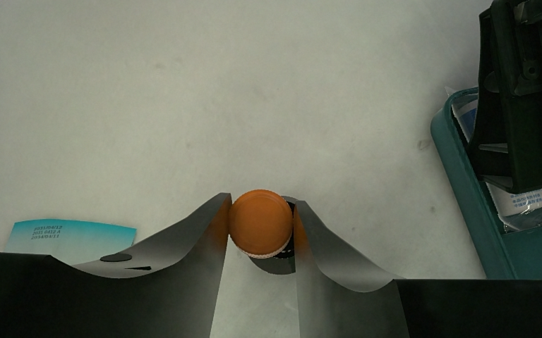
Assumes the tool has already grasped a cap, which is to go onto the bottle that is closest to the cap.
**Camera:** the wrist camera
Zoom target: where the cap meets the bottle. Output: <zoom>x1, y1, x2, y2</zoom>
<zoom>190, 160, 360, 330</zoom>
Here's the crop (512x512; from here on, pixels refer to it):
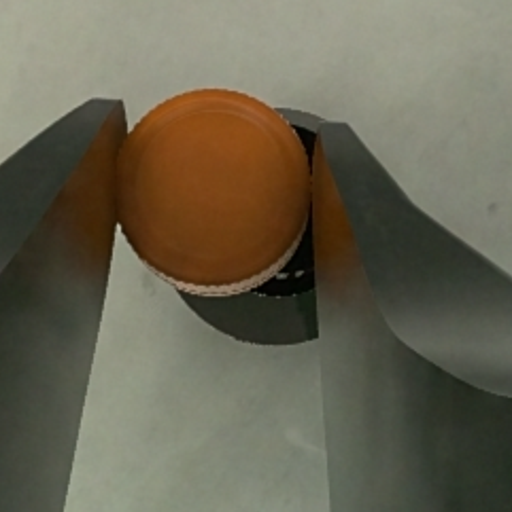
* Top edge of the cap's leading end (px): (216, 108)
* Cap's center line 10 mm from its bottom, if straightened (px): (213, 190)
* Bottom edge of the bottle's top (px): (282, 274)

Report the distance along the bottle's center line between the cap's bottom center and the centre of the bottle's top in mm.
Can't tell exactly from nearly end-on: roughly 0 to 12 mm. A look from the side would help.
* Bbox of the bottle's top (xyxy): [206, 123, 356, 273]
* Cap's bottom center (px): (215, 199)

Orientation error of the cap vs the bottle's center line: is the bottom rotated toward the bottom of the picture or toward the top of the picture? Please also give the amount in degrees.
0°

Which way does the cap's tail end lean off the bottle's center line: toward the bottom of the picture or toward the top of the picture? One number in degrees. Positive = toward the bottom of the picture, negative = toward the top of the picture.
0
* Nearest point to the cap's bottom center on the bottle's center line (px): (281, 194)
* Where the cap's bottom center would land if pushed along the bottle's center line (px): (215, 202)
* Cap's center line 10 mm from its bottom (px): (213, 190)
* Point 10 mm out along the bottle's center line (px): (283, 187)

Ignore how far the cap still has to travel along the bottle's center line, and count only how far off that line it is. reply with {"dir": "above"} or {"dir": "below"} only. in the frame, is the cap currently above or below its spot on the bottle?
{"dir": "below"}

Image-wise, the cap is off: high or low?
Low
